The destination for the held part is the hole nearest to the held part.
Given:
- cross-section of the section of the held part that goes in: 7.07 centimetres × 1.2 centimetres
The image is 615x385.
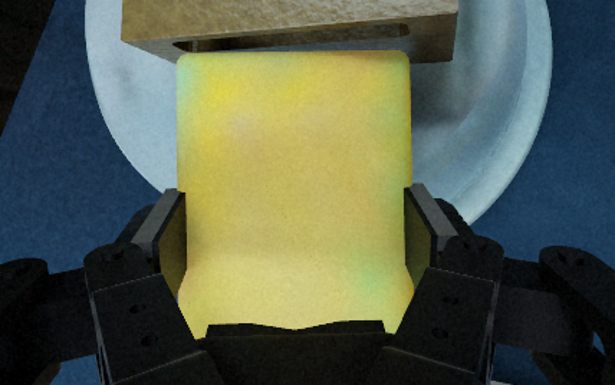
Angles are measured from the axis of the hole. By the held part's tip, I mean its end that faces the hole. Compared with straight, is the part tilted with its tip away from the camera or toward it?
It's tilted with its tip toward the camera.

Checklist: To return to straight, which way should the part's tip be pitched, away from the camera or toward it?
The tip should be pitched 8° away from the camera.

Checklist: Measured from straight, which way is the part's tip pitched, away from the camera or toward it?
The tip is pitched 8° toward the camera.

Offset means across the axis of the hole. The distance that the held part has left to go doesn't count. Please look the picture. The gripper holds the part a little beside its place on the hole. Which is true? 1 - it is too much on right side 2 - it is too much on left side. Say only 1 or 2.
1

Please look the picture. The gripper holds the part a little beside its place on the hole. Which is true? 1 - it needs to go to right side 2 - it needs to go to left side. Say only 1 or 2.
2

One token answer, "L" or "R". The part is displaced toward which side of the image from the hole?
R

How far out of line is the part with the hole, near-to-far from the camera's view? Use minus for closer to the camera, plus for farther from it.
+3.4 mm

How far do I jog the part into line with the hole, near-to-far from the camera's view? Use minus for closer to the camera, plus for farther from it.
-3.4 mm

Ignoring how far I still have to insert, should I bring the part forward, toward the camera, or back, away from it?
I should bring it forward.
